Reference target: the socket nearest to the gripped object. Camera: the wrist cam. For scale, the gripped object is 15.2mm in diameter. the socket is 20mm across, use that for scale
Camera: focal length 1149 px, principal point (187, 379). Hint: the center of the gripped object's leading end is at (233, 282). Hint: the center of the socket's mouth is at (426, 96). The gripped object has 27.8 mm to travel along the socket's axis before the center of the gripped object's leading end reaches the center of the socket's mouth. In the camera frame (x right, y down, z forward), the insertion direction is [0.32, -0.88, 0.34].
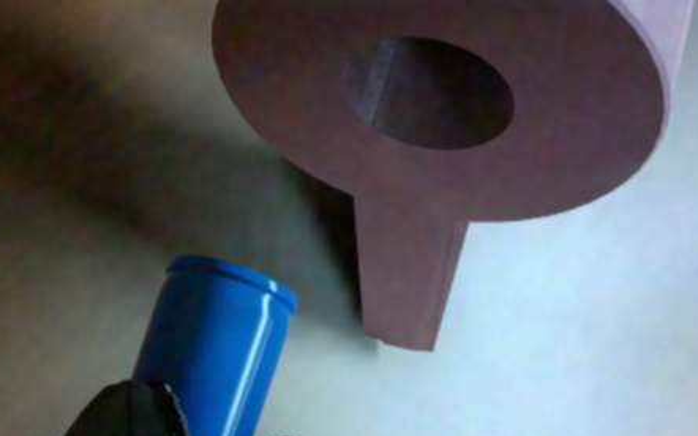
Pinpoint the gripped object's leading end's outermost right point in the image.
(298, 302)
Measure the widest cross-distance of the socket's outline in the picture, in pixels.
175 px
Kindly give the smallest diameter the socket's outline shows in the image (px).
108 px
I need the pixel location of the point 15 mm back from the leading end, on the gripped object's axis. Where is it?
(191, 409)
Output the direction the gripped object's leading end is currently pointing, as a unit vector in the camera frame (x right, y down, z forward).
[0.31, -0.94, 0.17]
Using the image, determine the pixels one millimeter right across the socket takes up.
8.7
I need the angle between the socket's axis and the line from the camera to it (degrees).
53°
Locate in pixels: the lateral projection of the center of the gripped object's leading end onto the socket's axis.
(362, 305)
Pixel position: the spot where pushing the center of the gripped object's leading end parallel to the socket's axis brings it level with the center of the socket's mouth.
(303, 83)
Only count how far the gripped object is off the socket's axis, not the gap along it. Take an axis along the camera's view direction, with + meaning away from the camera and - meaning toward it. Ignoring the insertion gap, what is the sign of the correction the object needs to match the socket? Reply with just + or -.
-
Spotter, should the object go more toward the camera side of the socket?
Yes
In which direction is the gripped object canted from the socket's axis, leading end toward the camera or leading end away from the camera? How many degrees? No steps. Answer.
toward, 10°
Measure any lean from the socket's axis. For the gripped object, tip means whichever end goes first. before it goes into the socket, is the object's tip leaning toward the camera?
yes
